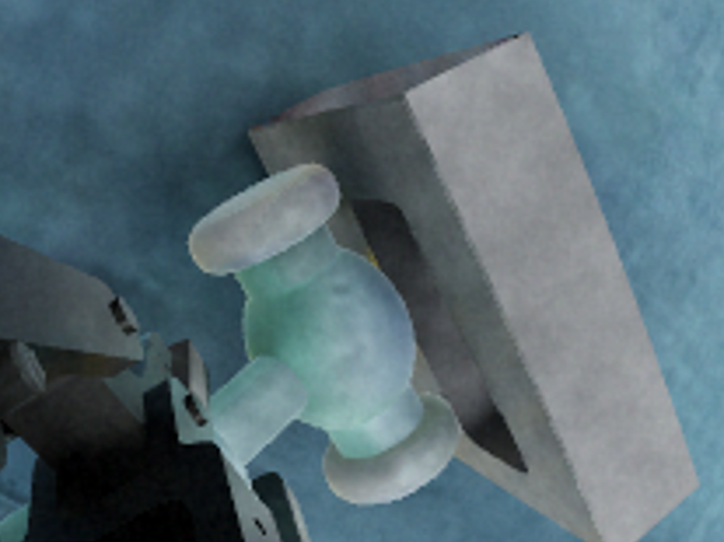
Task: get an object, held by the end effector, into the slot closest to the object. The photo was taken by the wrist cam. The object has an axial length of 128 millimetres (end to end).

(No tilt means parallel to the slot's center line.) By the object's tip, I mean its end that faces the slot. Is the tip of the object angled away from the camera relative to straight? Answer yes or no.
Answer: yes

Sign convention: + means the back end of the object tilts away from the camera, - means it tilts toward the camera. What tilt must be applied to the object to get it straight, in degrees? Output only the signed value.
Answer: +23

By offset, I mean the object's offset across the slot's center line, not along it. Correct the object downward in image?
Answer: Yes

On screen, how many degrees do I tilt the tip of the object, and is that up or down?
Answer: 9°, down

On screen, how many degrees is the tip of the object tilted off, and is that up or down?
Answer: 9°, up

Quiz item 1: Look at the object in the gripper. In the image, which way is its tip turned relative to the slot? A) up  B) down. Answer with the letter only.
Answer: A
